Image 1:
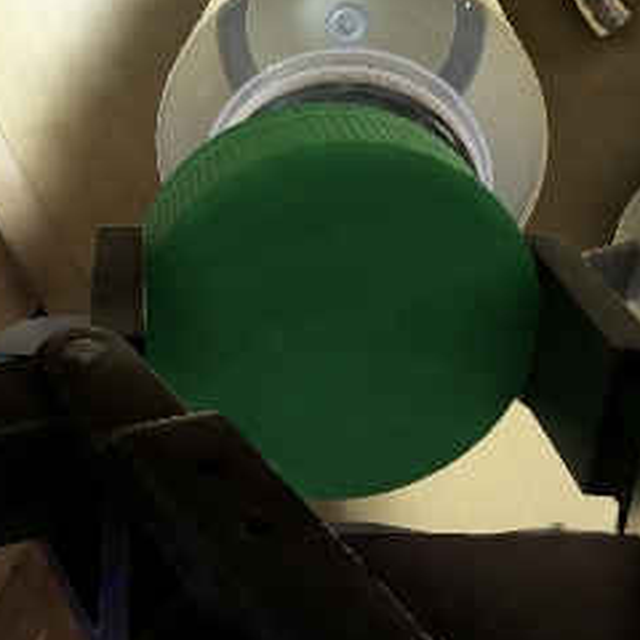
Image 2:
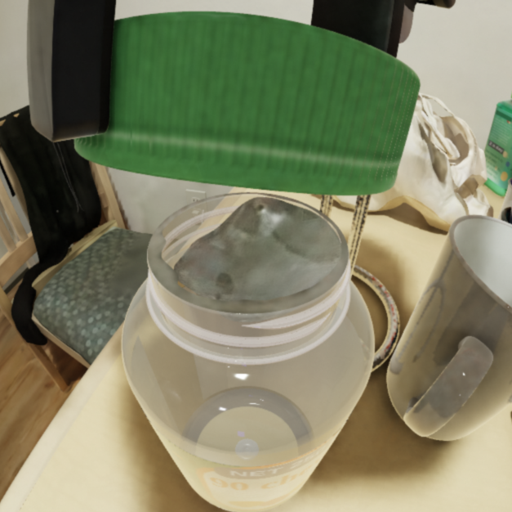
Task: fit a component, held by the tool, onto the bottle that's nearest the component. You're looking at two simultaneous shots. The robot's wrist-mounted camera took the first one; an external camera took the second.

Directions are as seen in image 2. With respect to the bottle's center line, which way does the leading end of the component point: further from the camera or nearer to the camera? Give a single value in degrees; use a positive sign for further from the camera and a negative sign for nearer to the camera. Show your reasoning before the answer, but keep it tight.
Leading end at x=237, y=141
10 mm back along its center line: x=243, y=90
If it were straight, that would be at x=235, y=90
The difference has a component of 1.3 px further from the camera
At about 0.9 px/mm, that's 1.3 / 0.9 = 1.4 mm
Its back end leans asin(1.4 / 10) = 8° that way, so its leading end points nearer to the camera
Answer: -8

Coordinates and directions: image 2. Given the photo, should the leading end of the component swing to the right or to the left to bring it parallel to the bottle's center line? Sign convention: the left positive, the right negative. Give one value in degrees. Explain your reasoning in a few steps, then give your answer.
Leading end at x=237, y=141
10 mm back along its center line: x=243, y=90
If it were straight, that would be at x=235, y=90
The difference has a component of 8.1 px to the right
At about 5.67 px/mm, that's 8.1 / 5.67 = 1.4 mm
Its back end leans asin(1.4 / 10) = 8° that way, so its leading end points to the left
Answer: -8

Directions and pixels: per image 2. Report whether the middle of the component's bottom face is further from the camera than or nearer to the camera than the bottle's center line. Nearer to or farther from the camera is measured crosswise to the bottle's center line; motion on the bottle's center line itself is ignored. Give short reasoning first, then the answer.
Image 2: leading end at x=237, y=141, bottle at x=247, y=238
Image 1: leading end at x=314, y=278, bottle at x=341, y=209
Let g be the gap along the axis, d the offset away from image 2's camera, and s the offset to the right in image 2
s ≈ -1.8 mm
In image 2 it looks 18.7 mm out along the axis: 0.82 g + 0.58 d + 0.01 s = 18.7
In image 1 it looks 11.2 mm out along the axis: 0.38 g - 0.68 d + 0.63 s = 11.2
Solving: g = 25.6 mm, d = -3.9 mm
Answer: nearer
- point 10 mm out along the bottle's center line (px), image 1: x=341, y=231
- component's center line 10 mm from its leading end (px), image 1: x=325, y=307
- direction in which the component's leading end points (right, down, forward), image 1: [0.02, -0.35, 0.94]
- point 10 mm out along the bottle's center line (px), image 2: x=247, y=201
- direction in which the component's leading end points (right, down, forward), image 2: [-0.11, 0.76, 0.64]
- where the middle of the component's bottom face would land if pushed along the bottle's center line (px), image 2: x=240, y=248
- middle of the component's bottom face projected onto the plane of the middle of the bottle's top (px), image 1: x=319, y=216
